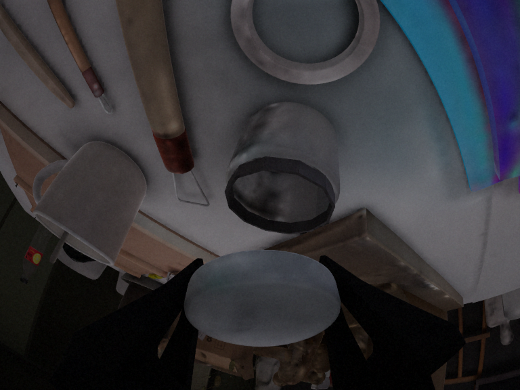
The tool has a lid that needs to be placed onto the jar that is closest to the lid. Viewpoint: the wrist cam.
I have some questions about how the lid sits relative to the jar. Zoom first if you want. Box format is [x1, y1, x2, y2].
[60, 90, 360, 390]
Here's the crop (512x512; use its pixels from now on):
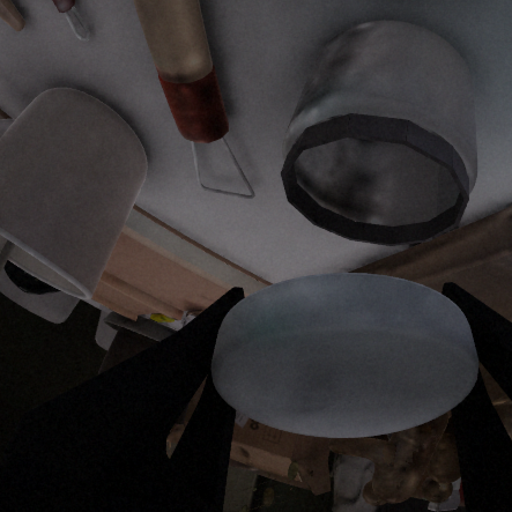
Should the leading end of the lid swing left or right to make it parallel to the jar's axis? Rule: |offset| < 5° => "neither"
Right
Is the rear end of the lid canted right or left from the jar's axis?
Right
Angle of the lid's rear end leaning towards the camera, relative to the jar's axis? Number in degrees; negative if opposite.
22
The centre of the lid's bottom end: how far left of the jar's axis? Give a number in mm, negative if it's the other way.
-0.6
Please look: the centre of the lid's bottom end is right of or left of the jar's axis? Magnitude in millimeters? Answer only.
0.6 mm right
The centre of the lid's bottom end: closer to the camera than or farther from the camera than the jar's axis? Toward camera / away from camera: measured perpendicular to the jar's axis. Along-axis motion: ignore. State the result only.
Farther
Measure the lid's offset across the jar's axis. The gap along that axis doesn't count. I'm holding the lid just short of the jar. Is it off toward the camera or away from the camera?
It's off away from the camera.
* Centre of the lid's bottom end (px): [344, 357]
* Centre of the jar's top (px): [372, 200]
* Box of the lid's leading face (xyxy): [218, 272, 470, 407]
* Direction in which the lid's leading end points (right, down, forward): [-0.01, -0.54, 0.84]
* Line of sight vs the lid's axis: 59°
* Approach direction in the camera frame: [0.19, -0.79, 0.59]
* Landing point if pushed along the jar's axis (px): [373, 205]
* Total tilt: 24°
